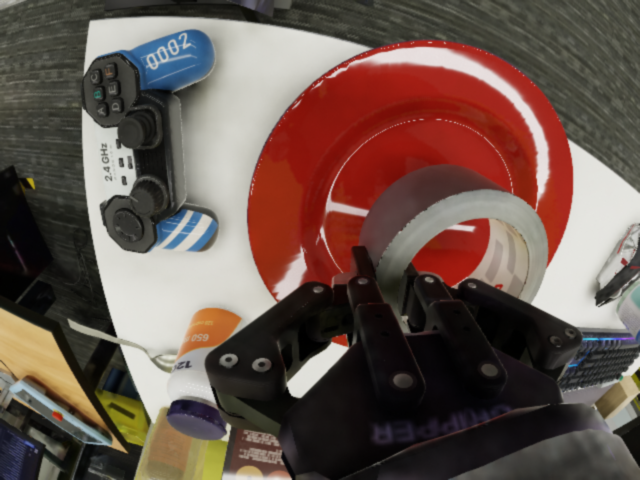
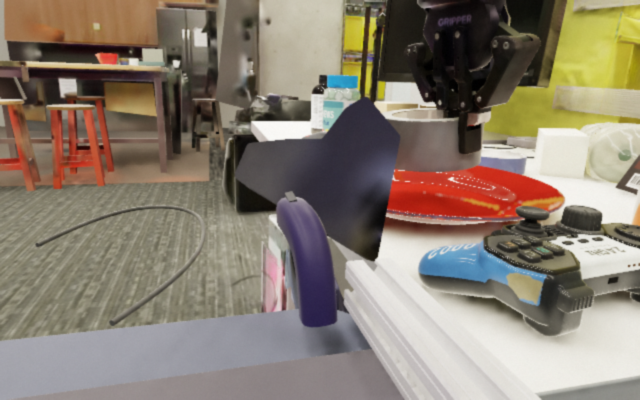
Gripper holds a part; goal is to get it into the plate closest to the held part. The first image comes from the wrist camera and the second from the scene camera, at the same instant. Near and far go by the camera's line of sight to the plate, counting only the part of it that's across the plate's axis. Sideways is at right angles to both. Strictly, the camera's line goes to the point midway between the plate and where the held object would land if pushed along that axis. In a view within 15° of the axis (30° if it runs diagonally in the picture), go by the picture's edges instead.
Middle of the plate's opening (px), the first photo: [432, 237]
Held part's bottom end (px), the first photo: [438, 244]
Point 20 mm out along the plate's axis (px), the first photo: [442, 252]
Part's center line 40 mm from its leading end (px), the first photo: [464, 278]
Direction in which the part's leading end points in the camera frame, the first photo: [-0.01, -0.44, 0.90]
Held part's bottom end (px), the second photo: [427, 159]
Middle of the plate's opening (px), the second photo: [428, 180]
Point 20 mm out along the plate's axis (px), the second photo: [430, 161]
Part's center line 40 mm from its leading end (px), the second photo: [429, 120]
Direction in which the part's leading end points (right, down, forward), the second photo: [0.05, 0.95, 0.31]
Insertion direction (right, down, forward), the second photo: [-0.03, 0.96, 0.27]
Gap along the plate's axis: 24 mm
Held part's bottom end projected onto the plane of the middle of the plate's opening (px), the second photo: [425, 182]
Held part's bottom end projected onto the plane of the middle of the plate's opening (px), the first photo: [427, 226]
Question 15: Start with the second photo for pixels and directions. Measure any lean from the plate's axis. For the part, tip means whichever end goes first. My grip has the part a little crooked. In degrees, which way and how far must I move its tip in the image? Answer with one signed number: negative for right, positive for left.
4°
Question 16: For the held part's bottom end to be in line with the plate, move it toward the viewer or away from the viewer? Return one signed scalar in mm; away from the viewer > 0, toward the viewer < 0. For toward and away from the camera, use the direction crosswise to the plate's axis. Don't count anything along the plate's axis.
+10
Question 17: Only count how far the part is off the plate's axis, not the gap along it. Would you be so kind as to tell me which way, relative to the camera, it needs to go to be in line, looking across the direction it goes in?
Away from the camera
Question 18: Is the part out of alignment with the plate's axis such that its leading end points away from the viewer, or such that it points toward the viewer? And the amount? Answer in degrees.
Away, 4°
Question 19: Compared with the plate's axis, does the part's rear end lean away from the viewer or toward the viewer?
Toward
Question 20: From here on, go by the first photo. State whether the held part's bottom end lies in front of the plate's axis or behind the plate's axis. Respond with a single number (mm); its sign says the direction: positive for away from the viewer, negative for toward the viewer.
-11
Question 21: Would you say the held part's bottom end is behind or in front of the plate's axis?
In front
